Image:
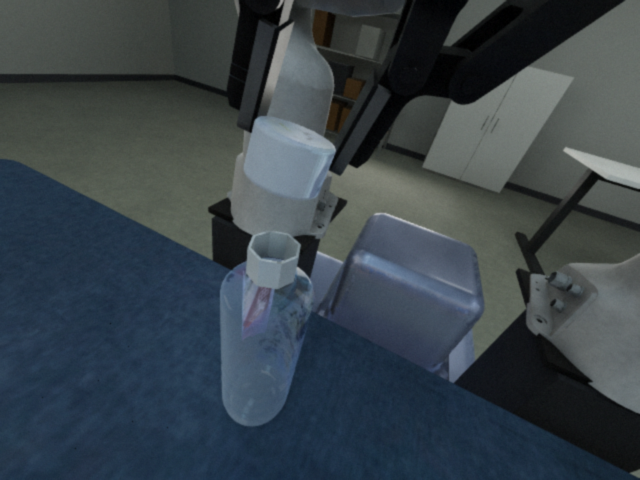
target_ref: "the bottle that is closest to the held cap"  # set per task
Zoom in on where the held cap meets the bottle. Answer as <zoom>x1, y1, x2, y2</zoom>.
<zoom>190, 100, 390, 300</zoom>
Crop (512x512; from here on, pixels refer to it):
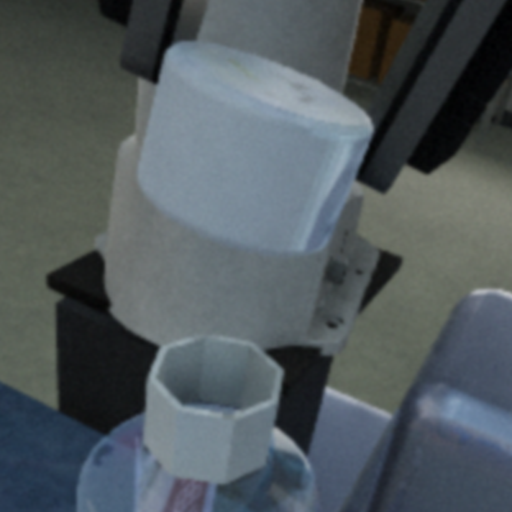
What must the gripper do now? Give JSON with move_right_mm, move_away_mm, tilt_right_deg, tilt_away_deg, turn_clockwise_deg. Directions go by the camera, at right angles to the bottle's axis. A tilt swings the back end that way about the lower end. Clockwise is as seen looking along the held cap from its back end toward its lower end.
{"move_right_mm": 0.9, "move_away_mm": 2.6, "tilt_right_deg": -9, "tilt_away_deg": -3, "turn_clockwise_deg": 0}
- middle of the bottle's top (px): x=217, y=372
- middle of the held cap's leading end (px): x=235, y=209
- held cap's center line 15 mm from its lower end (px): x=262, y=123
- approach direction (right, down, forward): [-0.21, 0.79, 0.57]
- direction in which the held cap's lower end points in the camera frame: [-0.36, 0.79, 0.50]
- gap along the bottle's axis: 3.69 cm
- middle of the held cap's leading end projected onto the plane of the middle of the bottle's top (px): x=211, y=380
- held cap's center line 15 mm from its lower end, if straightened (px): x=247, y=120
